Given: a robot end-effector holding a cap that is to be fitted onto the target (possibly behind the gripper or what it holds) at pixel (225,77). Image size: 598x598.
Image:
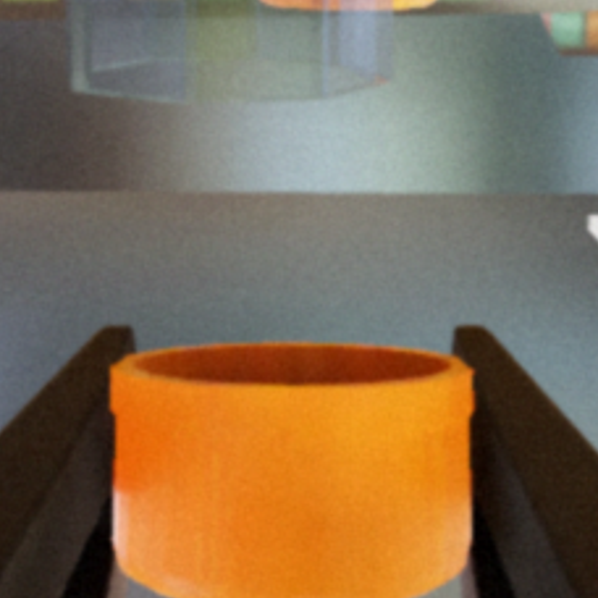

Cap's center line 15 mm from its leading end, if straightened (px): (291, 529)
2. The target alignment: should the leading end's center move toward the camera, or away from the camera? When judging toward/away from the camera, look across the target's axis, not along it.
Toward
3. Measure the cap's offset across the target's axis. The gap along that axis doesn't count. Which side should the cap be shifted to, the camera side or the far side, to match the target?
The camera side, 8.3 mm.
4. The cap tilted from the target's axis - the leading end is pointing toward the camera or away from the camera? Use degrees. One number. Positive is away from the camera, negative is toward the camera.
15
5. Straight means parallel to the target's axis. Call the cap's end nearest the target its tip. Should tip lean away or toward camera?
toward
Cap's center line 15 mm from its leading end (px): (291, 547)
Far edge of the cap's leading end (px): (288, 342)
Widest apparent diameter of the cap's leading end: 364 px
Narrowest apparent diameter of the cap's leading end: 46 px
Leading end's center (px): (292, 362)
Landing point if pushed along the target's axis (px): (294, 63)
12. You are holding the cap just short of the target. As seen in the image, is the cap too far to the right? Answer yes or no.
Yes
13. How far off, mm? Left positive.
-5.6 mm
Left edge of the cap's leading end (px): (111, 362)
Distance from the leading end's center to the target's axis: 10.0 mm
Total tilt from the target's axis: 15°
